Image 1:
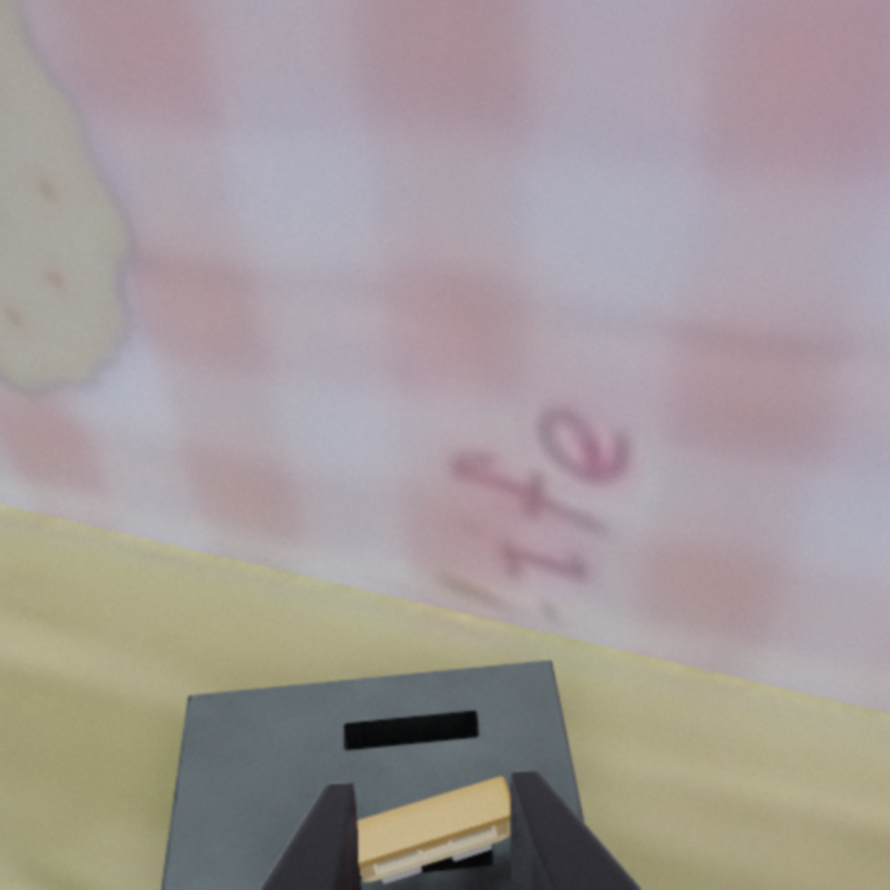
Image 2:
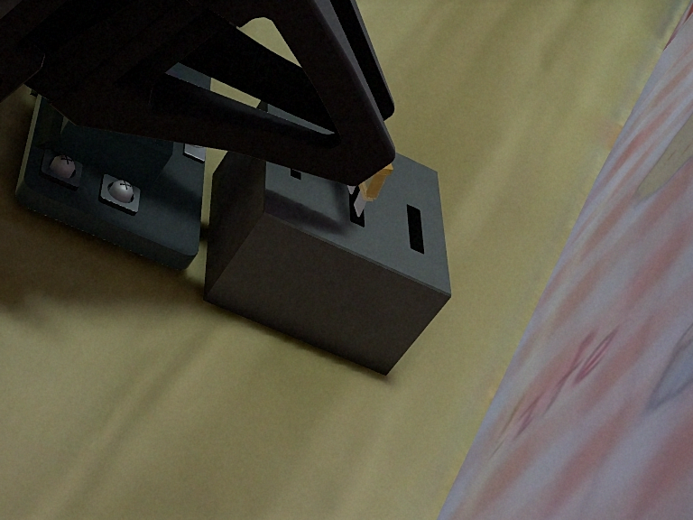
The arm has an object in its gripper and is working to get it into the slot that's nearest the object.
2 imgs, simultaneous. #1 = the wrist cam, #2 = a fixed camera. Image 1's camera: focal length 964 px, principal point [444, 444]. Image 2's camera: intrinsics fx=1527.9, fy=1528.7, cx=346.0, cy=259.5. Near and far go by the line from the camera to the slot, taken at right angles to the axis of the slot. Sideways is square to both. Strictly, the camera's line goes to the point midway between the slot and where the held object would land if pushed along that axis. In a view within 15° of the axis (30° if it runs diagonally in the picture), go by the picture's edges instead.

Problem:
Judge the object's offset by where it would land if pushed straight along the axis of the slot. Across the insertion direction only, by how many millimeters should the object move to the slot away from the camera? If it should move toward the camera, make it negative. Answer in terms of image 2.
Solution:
+3 mm
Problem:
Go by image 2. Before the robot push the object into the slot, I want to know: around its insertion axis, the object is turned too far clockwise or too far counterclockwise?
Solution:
Too far counterclockwise
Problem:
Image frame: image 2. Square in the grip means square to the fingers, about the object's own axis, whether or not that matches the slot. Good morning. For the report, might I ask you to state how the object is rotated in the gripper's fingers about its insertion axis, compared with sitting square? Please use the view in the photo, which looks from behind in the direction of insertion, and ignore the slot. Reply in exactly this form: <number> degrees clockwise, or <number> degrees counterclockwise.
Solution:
13 degrees counterclockwise
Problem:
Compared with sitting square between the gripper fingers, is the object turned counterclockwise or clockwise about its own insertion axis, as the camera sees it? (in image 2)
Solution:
Counterclockwise
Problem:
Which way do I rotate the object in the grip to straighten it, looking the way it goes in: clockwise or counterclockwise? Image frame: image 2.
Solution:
clockwise
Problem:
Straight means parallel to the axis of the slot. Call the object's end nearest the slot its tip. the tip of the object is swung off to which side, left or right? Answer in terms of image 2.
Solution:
right
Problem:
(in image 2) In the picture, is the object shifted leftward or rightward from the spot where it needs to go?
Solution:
It's shifted leftward.
